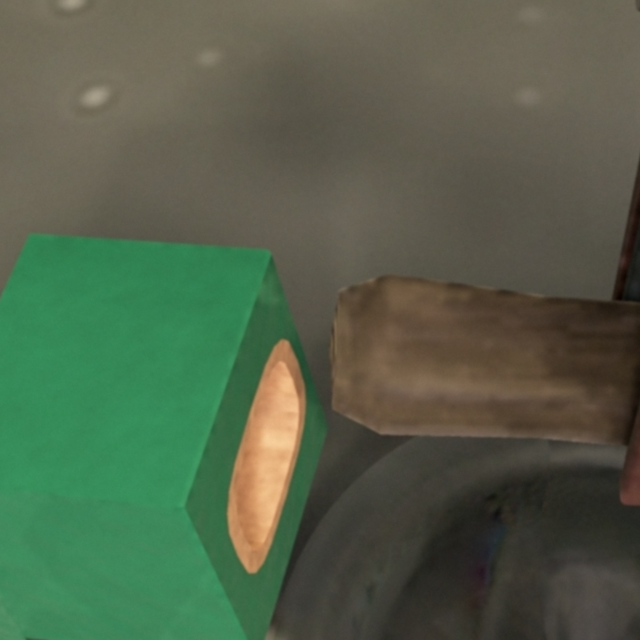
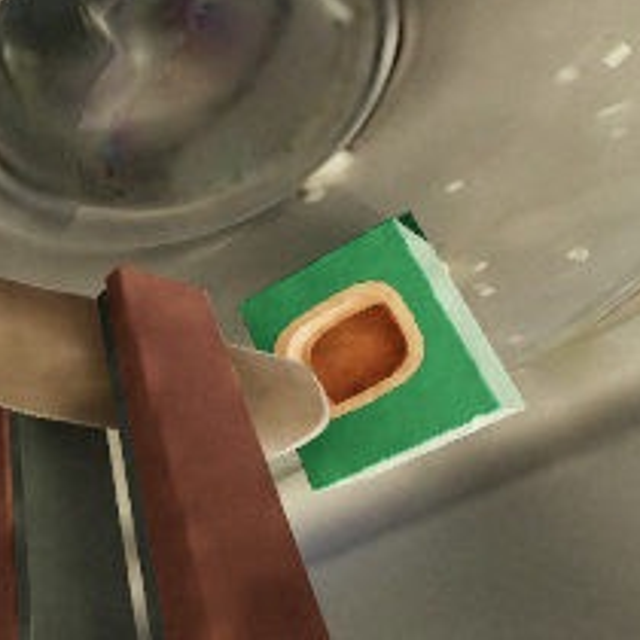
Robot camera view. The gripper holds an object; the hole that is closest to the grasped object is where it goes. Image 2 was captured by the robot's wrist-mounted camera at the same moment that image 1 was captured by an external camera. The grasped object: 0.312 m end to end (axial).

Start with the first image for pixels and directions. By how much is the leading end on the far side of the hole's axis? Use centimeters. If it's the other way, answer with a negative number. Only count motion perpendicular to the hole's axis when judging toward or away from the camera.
0.01
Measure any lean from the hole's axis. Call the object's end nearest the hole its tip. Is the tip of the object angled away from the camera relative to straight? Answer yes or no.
no
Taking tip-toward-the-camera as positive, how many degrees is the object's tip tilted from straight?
18 degrees
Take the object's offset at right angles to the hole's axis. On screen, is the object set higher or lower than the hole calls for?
higher
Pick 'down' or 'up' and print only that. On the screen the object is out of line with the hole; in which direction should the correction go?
down
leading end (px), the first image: [328, 347]
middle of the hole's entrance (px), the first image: [268, 455]
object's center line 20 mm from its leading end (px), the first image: [460, 358]
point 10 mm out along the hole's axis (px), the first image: [331, 461]
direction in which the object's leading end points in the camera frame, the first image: [-0.99, -0.08, -0.09]
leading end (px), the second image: [298, 418]
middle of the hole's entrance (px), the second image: [345, 350]
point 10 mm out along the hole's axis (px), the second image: [329, 347]
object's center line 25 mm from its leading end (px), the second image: [220, 397]
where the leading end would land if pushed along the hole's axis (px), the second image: [311, 417]
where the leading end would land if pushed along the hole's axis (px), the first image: [279, 343]
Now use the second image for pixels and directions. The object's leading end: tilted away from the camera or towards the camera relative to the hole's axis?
towards
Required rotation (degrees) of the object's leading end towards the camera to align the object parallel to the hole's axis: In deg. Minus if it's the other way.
-16
